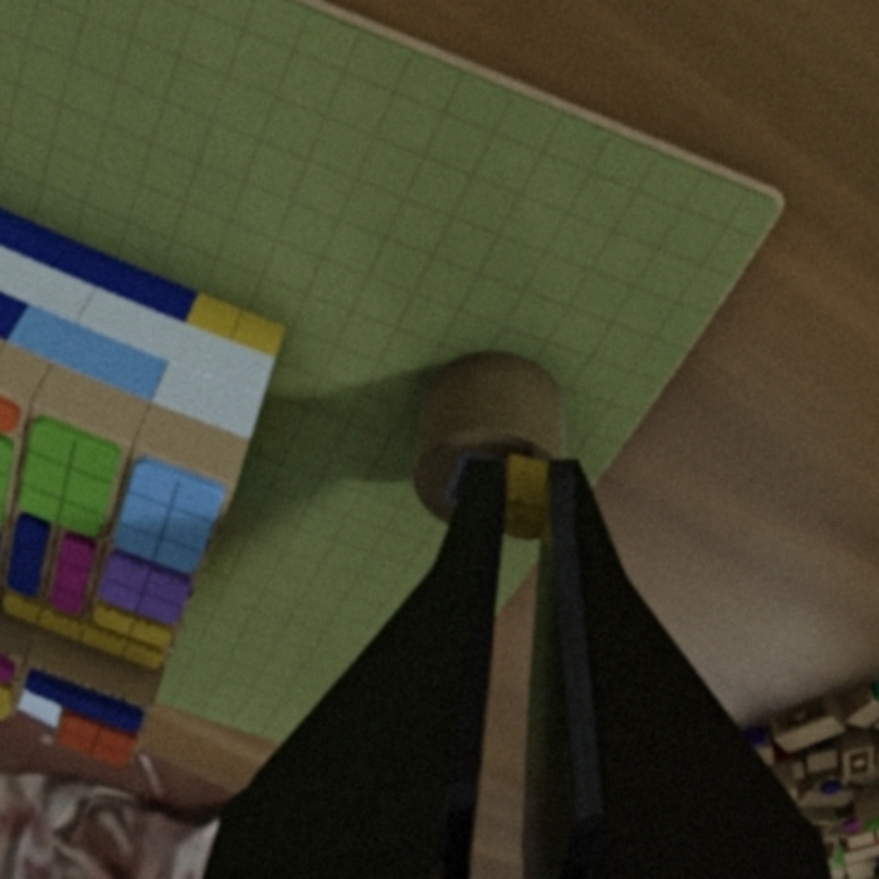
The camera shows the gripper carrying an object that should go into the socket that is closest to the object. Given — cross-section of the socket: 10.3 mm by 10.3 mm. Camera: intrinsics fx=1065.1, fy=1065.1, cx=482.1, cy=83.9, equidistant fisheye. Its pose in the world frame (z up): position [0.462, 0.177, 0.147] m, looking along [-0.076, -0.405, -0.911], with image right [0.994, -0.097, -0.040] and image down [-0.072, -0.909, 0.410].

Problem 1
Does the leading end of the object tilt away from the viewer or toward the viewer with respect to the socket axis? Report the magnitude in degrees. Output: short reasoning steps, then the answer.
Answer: If it were straight, the object would be seen about 45° from end-on
It's seen about 45° from end-on
Its tail end leans 45 - 45 = 0°
=> 0°

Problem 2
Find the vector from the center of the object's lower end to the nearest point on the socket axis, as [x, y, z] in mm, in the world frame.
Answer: [-6.2, -4.0, 0.0]

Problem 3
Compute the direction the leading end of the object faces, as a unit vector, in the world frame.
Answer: [0.01, 0.00, -1.00]

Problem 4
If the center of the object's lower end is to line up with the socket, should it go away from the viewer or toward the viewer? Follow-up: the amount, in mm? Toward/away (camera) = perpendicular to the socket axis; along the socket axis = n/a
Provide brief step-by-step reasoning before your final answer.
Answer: Leading end at (525, 476), socket at (489, 485)
Gap along the axis ≈ 2.2 mm
Pushed straight in, it lands at (525, 466)
Its miss has a component of 19.6 px toward the viewer
Scale that way ≈ 4.28 px/mm
Offset = 19.6 / 4.28 = 4.6 mm
=> 4.6 mm away

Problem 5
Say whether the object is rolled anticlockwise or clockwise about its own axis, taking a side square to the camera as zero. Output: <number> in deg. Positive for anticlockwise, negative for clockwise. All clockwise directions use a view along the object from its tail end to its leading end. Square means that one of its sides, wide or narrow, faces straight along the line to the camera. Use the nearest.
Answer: -19

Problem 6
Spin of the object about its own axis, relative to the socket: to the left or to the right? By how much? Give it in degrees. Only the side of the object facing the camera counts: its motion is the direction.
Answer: 3° right

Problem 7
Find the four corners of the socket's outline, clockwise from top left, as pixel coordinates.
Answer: (466, 457), (528, 470), (510, 511), (450, 498)

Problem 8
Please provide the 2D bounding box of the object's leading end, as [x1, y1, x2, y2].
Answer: [494, 453, 557, 497]

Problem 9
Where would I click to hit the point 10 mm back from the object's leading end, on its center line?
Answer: (524, 521)

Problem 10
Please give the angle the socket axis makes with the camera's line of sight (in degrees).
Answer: 46

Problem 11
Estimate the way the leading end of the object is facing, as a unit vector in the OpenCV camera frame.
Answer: [0.05, -0.41, 0.91]

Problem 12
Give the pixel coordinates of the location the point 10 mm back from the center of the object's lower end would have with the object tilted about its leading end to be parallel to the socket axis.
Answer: (525, 521)
